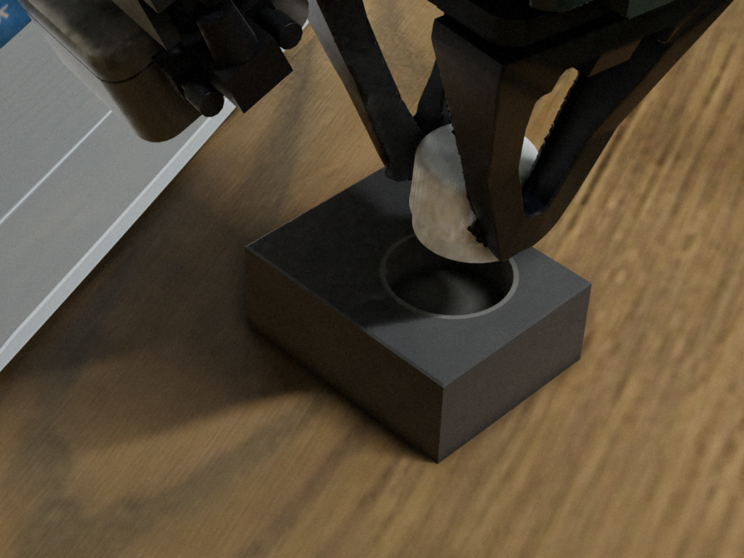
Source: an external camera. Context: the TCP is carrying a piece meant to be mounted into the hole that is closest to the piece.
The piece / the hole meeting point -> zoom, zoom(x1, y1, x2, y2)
zoom(390, 130, 680, 420)
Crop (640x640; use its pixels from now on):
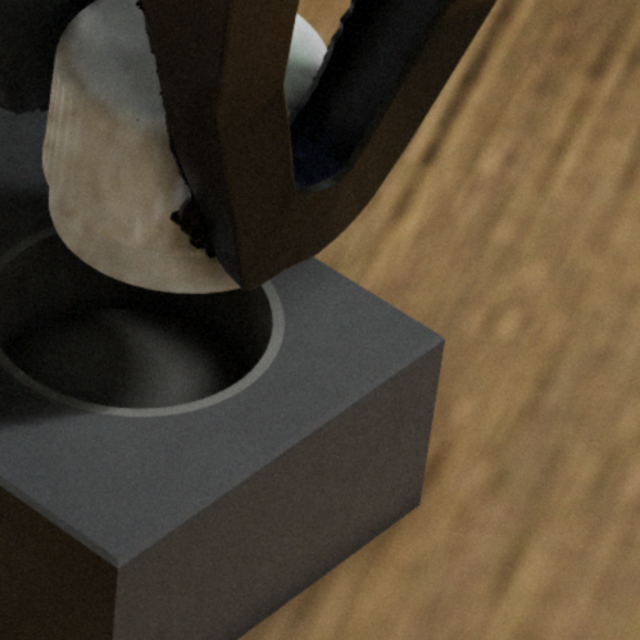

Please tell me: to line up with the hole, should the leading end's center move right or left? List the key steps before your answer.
Leading end at (181,211), hole at (130,313)
Gap along the axis ≈ 12.5 mm
Pushed straight in, it lands at (173,298)
Its miss has a component of 42.1 px right
Scale that way ≈ 9.04 px/mm
Offset = 42.1 / 9.04 = 4.7 mm
So: left

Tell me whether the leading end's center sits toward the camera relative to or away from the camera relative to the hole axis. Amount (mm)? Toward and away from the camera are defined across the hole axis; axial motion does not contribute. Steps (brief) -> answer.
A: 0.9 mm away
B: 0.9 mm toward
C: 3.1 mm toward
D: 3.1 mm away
Leading end at (181,211), hole at (130,313)
Gap along the axis ≈ 12.5 mm
Pushed straight in, it lands at (173,298)
Its miss has a component of 17.9 px away from the camera
Scale that way ≈ 5.82 px/mm
Offset = 17.9 / 5.82 = 3.1 mm
So: D

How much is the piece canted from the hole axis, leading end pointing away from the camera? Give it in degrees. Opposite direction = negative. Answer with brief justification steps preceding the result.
If it were straight, the piece would be seen about 51° from end-on
It's seen about 52° from end-on
Its top leans 52 - 51 = 1° away from the camera, so its leading end points toward the camera
So: -1
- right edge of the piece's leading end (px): (314,221)
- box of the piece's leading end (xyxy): [48, 131, 313, 296]
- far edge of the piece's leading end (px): (187,131)
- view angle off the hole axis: 50°
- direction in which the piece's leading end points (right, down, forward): [-0.03, 0.76, 0.64]
